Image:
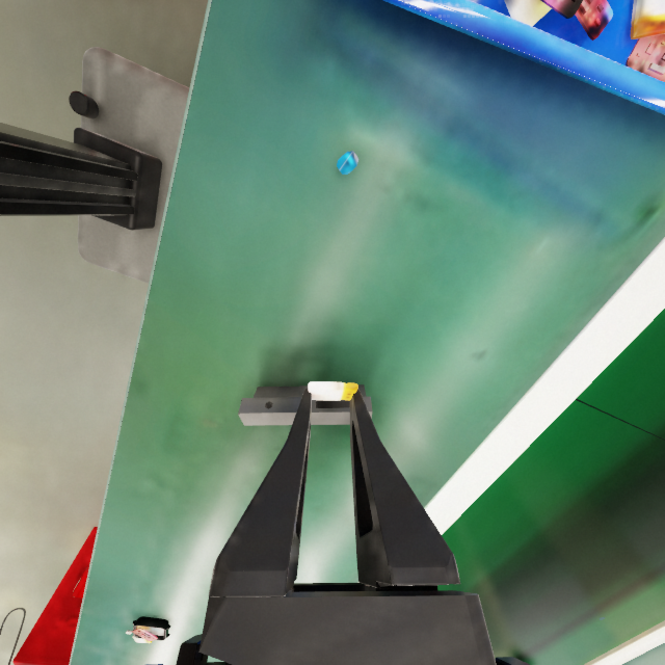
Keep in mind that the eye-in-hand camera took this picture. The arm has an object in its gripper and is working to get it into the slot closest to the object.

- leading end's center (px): (331, 398)
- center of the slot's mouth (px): (334, 404)
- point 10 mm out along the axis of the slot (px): (333, 396)
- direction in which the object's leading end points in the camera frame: [-0.05, 0.49, 0.87]
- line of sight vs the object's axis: 16.5°
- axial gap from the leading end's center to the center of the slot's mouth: 0.0315 m
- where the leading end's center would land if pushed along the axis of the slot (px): (332, 425)
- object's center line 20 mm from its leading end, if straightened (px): (330, 375)

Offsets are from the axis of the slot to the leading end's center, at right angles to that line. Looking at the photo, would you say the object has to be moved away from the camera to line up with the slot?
Yes

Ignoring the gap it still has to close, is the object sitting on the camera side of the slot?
Yes

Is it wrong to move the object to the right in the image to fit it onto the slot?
No

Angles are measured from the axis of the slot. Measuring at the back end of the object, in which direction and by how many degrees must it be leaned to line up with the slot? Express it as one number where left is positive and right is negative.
+3.7°

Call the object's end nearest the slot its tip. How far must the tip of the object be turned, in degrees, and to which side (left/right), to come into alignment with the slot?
3.7 degrees, right

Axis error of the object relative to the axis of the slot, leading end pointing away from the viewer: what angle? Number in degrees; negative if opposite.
15.1

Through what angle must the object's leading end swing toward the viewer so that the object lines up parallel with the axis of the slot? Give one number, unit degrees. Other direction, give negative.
15.1
